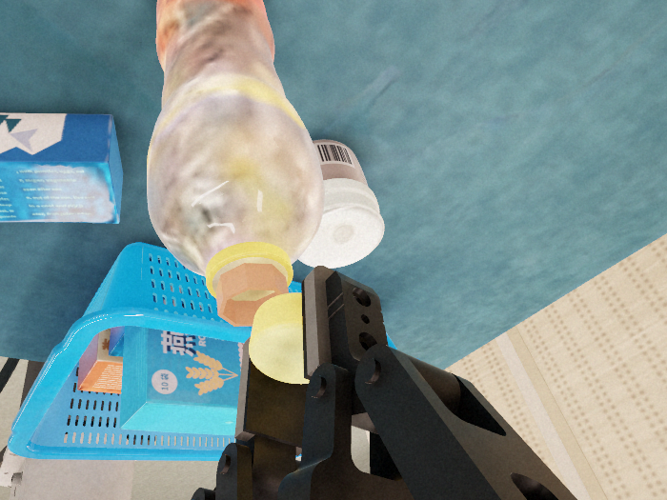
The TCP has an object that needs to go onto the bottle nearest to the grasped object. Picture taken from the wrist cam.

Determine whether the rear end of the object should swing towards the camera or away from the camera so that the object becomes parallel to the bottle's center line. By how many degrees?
11° away
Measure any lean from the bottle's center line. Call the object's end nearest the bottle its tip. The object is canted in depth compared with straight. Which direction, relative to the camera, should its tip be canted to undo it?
Toward the camera
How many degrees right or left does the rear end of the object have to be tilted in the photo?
13° right.
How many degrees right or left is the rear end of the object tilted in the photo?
13° left.
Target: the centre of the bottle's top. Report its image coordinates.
[254, 307]
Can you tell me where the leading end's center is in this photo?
[299, 322]
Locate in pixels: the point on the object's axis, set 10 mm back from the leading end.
[297, 347]
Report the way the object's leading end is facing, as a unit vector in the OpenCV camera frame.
[0.04, -0.65, 0.76]
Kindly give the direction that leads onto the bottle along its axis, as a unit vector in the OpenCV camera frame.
[-0.20, -0.76, 0.62]
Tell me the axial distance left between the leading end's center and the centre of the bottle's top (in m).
0.0091
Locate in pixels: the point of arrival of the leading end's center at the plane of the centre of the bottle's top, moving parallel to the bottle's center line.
[294, 299]
